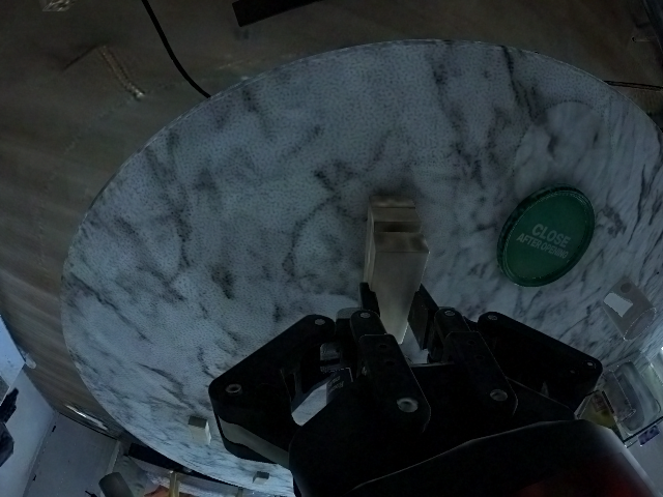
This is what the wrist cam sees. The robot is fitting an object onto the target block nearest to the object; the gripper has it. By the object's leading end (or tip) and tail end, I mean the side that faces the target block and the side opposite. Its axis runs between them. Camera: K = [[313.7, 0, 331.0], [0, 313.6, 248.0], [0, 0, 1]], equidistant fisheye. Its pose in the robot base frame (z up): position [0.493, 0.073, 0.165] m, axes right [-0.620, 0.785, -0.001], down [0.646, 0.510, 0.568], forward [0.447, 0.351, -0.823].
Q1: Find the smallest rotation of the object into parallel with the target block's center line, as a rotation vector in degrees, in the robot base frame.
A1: [3, -4, 0]
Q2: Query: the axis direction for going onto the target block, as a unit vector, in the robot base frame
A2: [0.00, 0.00, -1.00]
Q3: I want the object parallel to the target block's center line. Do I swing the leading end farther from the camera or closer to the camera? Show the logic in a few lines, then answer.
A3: Leading end at [388, 285]
10 mm back along its center line: [390, 299]
If it were straight, that would be at [390, 298]
The difference has a component of 1.1 px farther from the camera
At about 1.32 px/mm, that's 1.1 / 1.32 = 0.8 mm
Its tail end leans asin(0.8 / 10) = 5° that way, so its leading end points closer to the camera
Final answer: farther
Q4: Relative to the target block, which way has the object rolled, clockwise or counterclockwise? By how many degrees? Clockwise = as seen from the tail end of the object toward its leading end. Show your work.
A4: Across its leading end, its midline runs from [366, 285] to [410, 285]
Matched to the target block, that would run from [366, 286] to [410, 285]
So it's rolled about 1° clockwise
Final answer: clockwise, 1 deg
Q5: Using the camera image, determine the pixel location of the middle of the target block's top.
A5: [391, 279]
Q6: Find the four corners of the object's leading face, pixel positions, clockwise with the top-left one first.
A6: [372, 230], [423, 232], [399, 325], [360, 325]
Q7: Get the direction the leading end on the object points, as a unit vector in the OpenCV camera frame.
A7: [0.01, -0.64, 0.77]
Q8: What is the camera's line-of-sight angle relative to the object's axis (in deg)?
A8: 48 deg
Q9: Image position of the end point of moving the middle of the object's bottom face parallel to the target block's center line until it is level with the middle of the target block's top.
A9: [387, 279]
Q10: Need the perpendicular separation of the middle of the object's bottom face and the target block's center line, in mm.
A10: 2.3 mm
